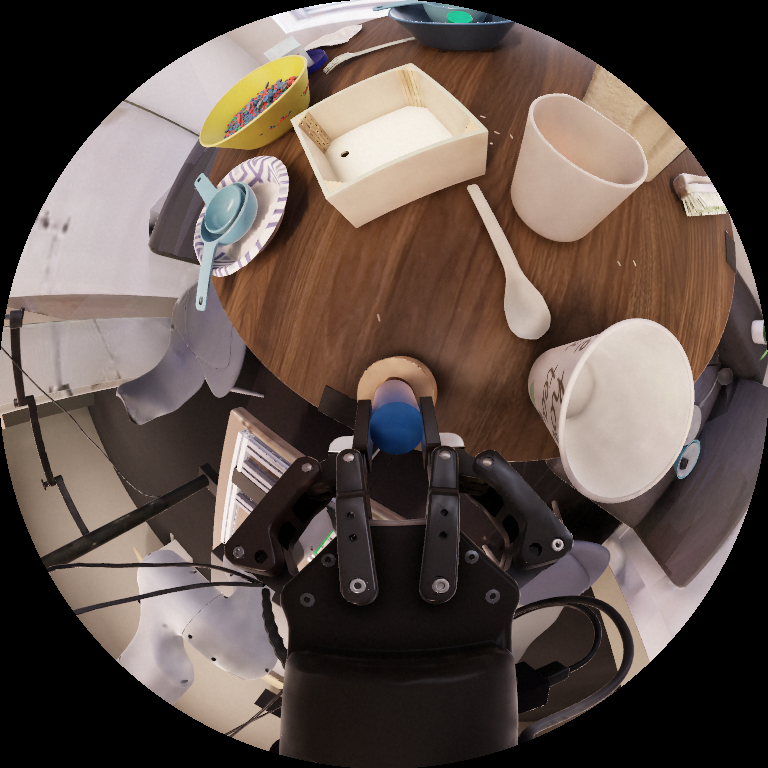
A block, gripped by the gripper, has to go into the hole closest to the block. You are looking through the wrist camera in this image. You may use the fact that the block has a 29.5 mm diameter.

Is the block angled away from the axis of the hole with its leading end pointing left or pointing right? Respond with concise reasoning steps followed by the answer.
Leading end at (394, 399)
50 mm back along its center line: (396, 423)
If it were straight, that would be at (372, 417)
The difference has a component of 23.0 px right
At about 1.74 px/mm, that's 23.0 / 1.74 = 13.2 mm
Its tail end leans asin(13.2 / 50) = 15° that way, so its leading end points left
=> left

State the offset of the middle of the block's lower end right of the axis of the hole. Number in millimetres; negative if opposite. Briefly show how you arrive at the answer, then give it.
Leading end at (394, 399), hole at (394, 397)
Gap along the axis ≈ 6.4 mm
Pushed straight in, it lands at (396, 397)
Its miss has a component of 2.2 px right
Scale that way ≈ 1.28 px/mm
Offset = 2.2 / 1.28 = 1.7 mm
=> +1.7

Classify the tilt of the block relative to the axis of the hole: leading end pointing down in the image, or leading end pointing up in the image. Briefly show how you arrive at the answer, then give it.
Leading end at (394, 399)
50 mm back along its center line: (396, 423)
If it were straight, that would be at (372, 417)
The difference has a component of 5.3 px down in the image
At about 1.72 px/mm, that's 5.3 / 1.72 = 3.1 mm
Its tail end leans asin(3.1 / 50) = 4° that way, so its leading end points up in the image
=> up
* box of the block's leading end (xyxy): [374, 379, 414, 418]
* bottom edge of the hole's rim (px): (393, 418)
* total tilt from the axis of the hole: 16 deg
